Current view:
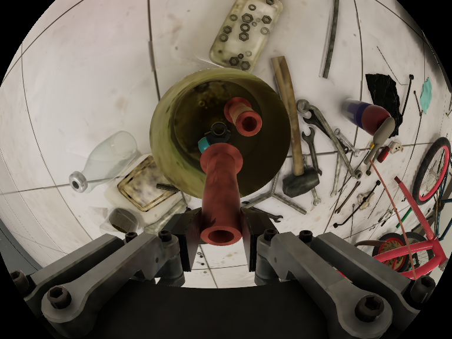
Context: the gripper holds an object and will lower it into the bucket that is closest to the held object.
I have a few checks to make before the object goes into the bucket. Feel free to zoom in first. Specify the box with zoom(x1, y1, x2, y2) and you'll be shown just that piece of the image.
zoom(70, 0, 350, 280)
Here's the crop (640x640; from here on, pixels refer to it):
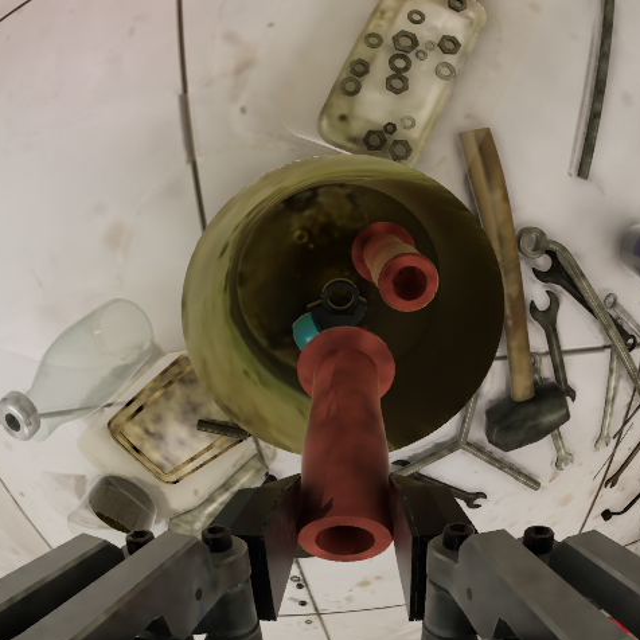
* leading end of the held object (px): (346, 367)
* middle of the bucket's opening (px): (345, 328)
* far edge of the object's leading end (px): (351, 404)
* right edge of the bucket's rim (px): (502, 312)
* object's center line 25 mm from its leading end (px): (345, 403)
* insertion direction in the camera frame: [-0.07, -0.50, 0.87]
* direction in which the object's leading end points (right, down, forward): [-0.02, -0.60, 0.80]
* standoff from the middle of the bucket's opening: 21 mm
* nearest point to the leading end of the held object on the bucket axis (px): (347, 345)
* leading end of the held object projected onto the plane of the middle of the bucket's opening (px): (344, 348)
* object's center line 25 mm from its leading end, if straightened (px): (349, 397)
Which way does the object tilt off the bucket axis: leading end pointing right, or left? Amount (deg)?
4 deg right
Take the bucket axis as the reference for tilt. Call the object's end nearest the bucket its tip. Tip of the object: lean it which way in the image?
Left
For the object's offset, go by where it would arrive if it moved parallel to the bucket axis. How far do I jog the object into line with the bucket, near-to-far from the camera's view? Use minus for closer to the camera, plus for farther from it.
-11 mm
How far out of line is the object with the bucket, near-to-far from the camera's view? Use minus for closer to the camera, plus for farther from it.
+11 mm
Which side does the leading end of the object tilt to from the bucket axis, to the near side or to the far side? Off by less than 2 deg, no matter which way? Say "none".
near side
